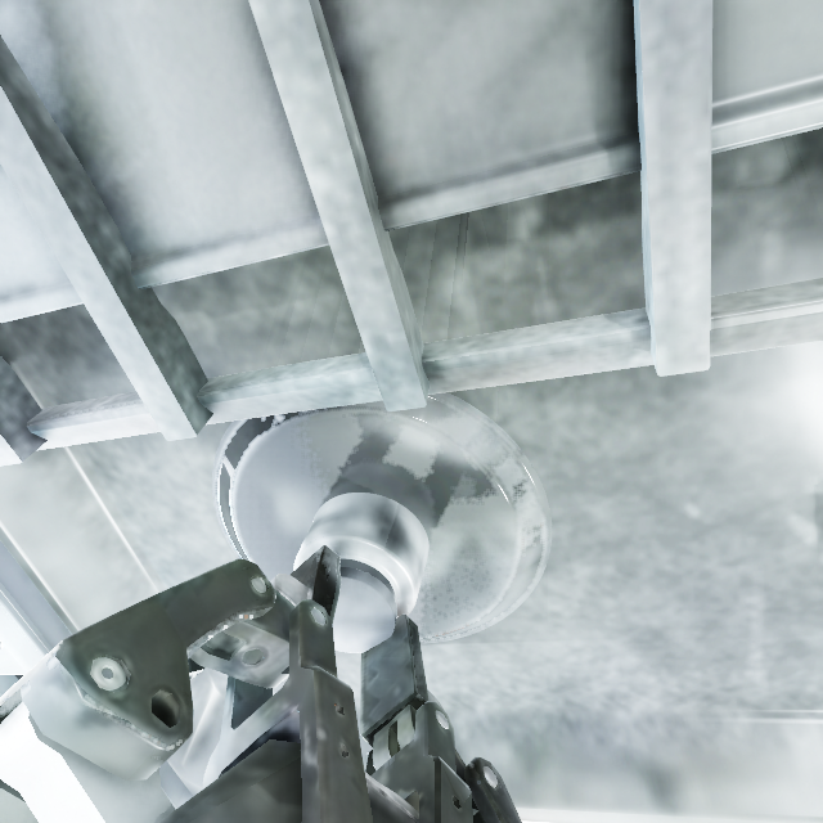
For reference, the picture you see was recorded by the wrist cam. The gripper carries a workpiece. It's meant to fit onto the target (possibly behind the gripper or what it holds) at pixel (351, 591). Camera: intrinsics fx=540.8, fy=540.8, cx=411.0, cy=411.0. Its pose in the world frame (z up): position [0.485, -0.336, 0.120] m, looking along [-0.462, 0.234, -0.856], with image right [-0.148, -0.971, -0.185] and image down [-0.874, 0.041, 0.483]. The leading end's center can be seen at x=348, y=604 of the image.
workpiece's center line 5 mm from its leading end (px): x=344, y=615
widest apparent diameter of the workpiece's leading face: 100 px
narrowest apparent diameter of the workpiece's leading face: 72 px
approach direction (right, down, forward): [0.19, -0.48, 0.86]
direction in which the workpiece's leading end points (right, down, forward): [0.14, -0.43, 0.89]
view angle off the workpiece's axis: 47°
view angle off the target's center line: 51°
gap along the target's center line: 2 mm
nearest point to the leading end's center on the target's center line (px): x=349, y=596
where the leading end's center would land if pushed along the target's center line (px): x=350, y=599
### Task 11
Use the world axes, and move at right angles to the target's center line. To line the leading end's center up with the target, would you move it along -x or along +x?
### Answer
+x
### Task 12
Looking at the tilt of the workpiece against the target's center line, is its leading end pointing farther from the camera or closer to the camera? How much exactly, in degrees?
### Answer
farther, 4°
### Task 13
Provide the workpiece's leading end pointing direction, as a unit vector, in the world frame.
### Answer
[-0.06, 0.05, -1.00]
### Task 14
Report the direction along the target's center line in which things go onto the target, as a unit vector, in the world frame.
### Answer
[0.00, 0.00, -1.00]
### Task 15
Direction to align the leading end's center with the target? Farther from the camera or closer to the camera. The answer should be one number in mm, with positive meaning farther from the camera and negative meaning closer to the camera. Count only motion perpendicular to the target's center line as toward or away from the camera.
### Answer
-4
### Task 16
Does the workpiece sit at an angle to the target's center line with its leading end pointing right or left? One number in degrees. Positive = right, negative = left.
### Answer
-1
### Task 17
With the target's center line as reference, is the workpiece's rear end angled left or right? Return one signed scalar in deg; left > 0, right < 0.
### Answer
-1
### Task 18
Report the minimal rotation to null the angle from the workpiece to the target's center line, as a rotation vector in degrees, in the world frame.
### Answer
[-3, -3, 0]
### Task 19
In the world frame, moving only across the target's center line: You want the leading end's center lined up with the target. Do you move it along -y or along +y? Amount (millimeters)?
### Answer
-y, 1 mm
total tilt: 5°
